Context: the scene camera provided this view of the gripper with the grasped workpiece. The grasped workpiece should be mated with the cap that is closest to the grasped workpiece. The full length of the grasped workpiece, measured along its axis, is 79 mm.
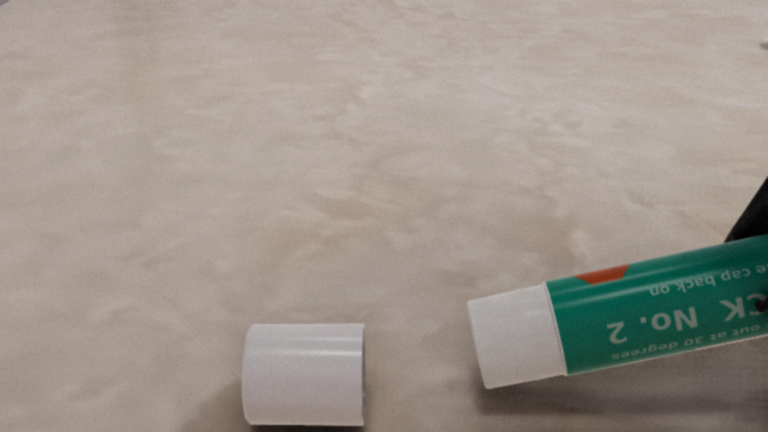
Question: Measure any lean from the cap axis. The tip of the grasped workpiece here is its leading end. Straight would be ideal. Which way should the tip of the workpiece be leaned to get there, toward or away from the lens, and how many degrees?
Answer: Toward the lens, 8°
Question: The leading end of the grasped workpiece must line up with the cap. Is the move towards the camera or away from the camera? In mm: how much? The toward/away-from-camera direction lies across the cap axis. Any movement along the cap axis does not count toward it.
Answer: Can't tell exactly from this view: probably between 19.0 mm towards and 1.0 mm away. I'd look again from closer, or from another side.
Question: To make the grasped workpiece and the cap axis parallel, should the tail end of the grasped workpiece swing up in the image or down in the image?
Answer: down
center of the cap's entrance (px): (363, 374)
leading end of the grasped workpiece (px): (476, 345)
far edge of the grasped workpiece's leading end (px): (478, 344)
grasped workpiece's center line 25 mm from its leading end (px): (601, 319)
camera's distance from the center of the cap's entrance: 17.6 cm
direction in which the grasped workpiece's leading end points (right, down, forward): [-0.97, 0.22, 0.11]
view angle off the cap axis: 88 deg
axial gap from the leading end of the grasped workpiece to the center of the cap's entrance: 22.3 mm
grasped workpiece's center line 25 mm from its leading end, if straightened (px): (602, 345)
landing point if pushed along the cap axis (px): (364, 344)
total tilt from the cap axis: 14 deg
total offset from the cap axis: 8.3 mm
